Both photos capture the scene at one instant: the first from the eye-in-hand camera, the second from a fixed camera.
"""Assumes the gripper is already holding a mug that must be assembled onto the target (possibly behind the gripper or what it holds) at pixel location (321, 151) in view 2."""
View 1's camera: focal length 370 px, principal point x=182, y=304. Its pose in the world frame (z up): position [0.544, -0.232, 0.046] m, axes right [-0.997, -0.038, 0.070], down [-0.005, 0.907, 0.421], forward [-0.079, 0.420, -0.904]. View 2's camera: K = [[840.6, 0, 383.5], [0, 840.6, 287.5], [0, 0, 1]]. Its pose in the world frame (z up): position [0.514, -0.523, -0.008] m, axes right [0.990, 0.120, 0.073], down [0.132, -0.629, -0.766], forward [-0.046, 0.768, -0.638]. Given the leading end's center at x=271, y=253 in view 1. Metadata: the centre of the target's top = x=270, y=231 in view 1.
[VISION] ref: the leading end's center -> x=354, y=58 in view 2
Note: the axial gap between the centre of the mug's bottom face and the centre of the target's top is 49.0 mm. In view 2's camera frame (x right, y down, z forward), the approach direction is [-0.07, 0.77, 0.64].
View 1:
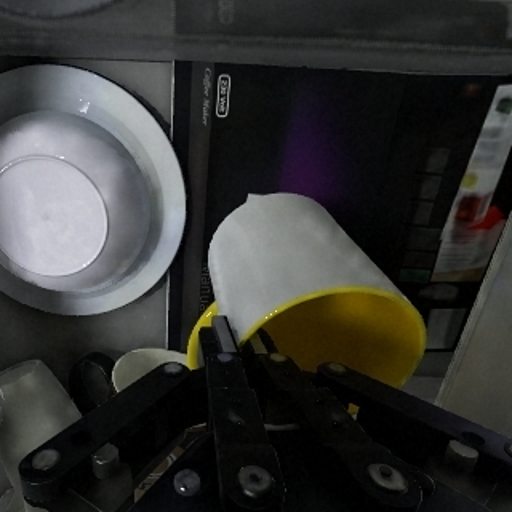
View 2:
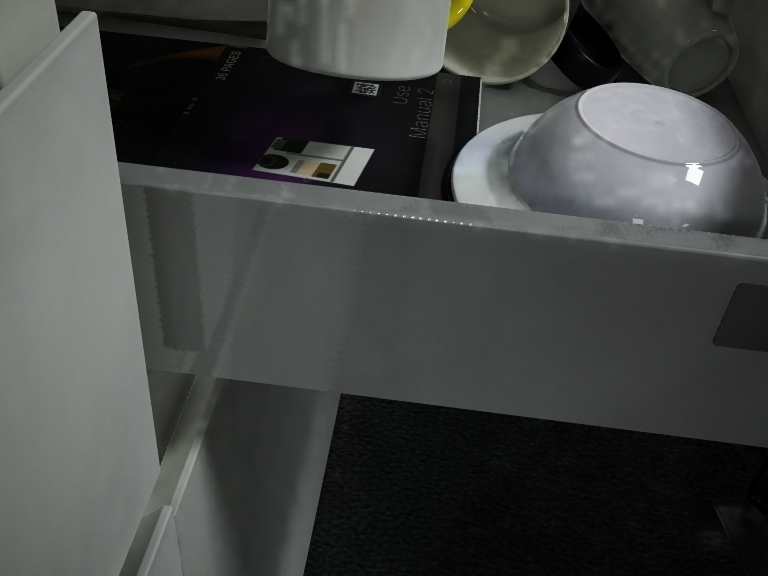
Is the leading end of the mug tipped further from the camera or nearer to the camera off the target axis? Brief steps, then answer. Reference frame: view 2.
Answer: If it were straight, the mug would be seen about 65° from end-on
It's seen about 78° from end-on
Its back end leans 78 - 65 = 13° further from the camera, so its leading end points nearer to the camera
=> Nearer
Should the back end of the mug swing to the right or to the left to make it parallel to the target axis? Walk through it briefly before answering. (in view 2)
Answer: Leading end at x=354, y=58
20 mm back along its center line: x=358, y=13
If it were straight, that would be at x=356, y=15
The difference has a component of 1.9 px to the right
At about 2.27 px/mm, that's 1.9 / 2.27 = 0.8 mm
Its back end leans asin(0.8 / 20) = 2° that way, so its leading end points to the left
=> Left
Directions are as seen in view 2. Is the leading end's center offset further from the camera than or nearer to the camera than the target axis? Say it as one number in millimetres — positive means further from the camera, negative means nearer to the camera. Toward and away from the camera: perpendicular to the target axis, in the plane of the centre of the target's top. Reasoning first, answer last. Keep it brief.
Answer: View 2: leading end at x=354, y=58, target at x=321, y=151
View 1: leading end at x=271, y=253, target at x=270, y=231
Let g be the gap along the axis, d the offset away from view 2's camera, and s the offset to the right in view 2
s ≈ 13.6 mm
In view 2 it looks 42.4 mm out along the axis: 0.86 g + 0.51 d - 0.01 s = 42.4
In view 1 it looks 10.1 mm across the axis (down is positive): 0.71 d + 0.7 s = 10.1
Solving: g = 49.0 mm, d = 0.8 mm
=> 0.8
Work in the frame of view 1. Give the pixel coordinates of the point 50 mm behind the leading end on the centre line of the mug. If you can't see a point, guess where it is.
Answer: x=294, y=301
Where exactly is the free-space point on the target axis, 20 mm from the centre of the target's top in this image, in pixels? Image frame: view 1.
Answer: x=278, y=238
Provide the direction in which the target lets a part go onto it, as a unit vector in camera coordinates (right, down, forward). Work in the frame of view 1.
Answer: [-0.07, -0.42, 0.90]
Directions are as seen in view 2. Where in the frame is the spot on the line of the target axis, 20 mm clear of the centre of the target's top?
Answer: x=322, y=115
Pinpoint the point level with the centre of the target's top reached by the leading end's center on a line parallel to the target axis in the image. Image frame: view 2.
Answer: x=349, y=152
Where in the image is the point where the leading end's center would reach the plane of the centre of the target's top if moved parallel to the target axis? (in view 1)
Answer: x=252, y=234
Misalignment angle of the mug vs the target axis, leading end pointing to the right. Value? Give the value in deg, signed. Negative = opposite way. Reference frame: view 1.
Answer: 1
